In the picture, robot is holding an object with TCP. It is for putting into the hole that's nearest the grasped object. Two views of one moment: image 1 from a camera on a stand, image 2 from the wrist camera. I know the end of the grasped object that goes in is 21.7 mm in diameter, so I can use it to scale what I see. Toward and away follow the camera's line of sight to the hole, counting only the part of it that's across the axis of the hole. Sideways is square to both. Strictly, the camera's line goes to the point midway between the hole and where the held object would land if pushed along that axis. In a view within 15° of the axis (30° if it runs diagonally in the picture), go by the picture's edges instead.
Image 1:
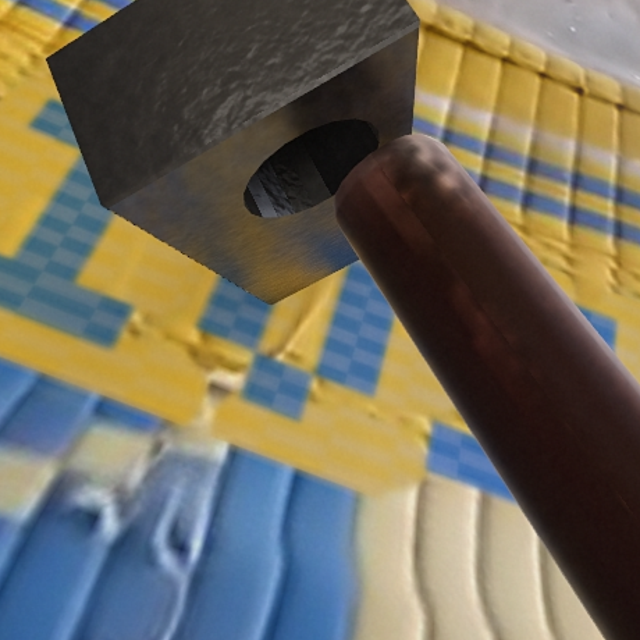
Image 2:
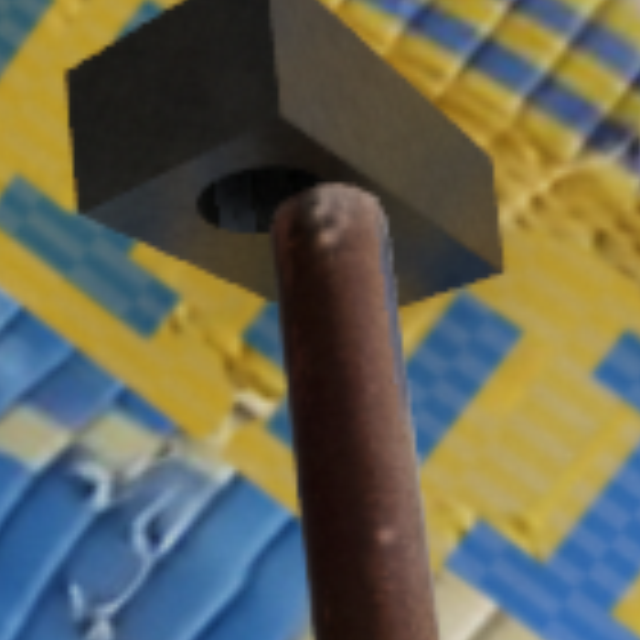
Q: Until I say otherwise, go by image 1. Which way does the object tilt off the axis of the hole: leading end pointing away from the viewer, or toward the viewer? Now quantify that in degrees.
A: 4 degrees away
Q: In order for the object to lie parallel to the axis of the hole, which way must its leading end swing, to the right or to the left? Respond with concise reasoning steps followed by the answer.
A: Leading end at [383, 178]
50 mm back along its center line: [575, 445]
If it were straight, that would be at [544, 452]
The difference has a component of 28.1 px to the right
At about 7.51 px/mm, that's 28.1 / 7.51 = 3.7 mm
Its tail end leans asin(3.7 / 50) = 4° that way, so its leading end points to the left
Final answer: right
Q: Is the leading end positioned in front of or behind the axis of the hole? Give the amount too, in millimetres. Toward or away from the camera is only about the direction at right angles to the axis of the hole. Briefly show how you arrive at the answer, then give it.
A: Image 1: leading end at [383, 178], hole at [312, 174]
Image 2: leading end at [326, 216], hole at [264, 202]
Let g be the gap along the axis, d the offset away from image 1's camera, and s the offset to the right in image 1
s ≈ 10.1 mm
In image 1 it looks 6.8 mm out along the axis: 0.89 g + 0.45 d - 0.03 s = 6.8
In image 2 it looks 11.3 mm across the axis (right is positive): 0.66 d + 0.75 s = 11.3
Solving: g = 5.1 mm, d = 5.6 mm
Final answer: 5.6 mm behind
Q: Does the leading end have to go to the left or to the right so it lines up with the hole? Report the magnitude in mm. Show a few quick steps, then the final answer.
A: Leading end at [383, 178], hole at [312, 174]
Gap along the axis ≈ 5.2 mm
Pushed straight in, it lands at [369, 155]
Its miss has a component of 59.2 px to the right
Scale that way ≈ 5.86 px/mm
Offset = 59.2 / 5.86 = 10.1 mm
Final answer: 10.1 mm left
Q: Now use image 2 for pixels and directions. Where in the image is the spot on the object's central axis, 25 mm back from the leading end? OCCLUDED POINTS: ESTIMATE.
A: [341, 341]
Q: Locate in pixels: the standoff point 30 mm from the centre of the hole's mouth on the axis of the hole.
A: [279, 356]
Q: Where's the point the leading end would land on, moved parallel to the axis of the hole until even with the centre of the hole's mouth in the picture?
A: [323, 190]
